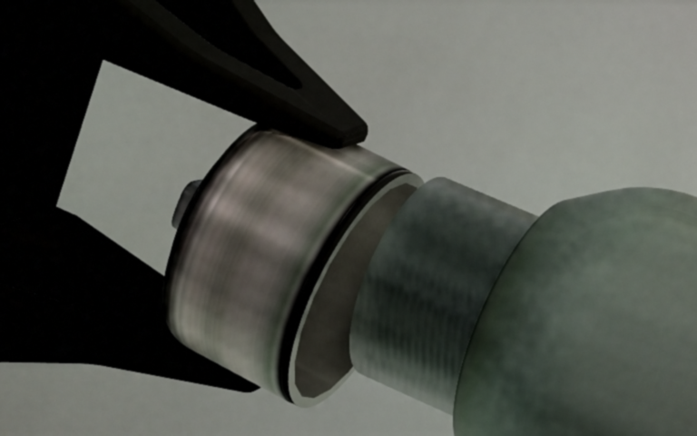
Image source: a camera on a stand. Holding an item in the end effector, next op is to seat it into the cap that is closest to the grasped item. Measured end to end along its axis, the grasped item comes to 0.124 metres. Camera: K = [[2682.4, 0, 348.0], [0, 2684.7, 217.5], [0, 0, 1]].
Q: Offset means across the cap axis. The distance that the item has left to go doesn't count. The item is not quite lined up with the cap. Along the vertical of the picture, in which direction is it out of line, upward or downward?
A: Upward
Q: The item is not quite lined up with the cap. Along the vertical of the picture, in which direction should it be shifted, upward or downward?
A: Downward
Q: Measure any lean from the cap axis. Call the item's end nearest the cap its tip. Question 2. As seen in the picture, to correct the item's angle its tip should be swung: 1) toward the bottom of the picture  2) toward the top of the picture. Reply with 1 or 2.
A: 2
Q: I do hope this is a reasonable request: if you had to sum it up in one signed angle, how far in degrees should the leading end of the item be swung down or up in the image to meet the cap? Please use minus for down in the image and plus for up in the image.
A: +3°
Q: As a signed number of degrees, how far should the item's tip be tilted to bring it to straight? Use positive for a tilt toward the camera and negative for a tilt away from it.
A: +3°
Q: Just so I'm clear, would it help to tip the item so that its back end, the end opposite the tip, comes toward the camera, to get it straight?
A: No
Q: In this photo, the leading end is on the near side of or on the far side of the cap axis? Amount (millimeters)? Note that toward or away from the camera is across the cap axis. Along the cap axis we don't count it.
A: far side, 0.2 mm
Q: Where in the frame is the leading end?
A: (404, 276)
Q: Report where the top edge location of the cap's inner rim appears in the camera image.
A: (414, 184)
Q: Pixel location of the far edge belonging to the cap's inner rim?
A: (391, 306)
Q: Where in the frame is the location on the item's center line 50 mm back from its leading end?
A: (632, 375)
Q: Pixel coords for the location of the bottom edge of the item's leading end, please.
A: (361, 374)
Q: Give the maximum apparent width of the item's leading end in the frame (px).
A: 213 px
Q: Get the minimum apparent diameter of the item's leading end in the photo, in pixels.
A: 72 px
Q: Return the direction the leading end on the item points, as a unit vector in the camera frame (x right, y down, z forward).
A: [-0.85, -0.37, 0.37]
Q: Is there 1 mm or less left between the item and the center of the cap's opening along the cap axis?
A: no
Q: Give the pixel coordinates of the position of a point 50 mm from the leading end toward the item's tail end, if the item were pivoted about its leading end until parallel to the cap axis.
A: (628, 391)
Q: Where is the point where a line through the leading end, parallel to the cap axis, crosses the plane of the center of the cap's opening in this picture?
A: (374, 261)
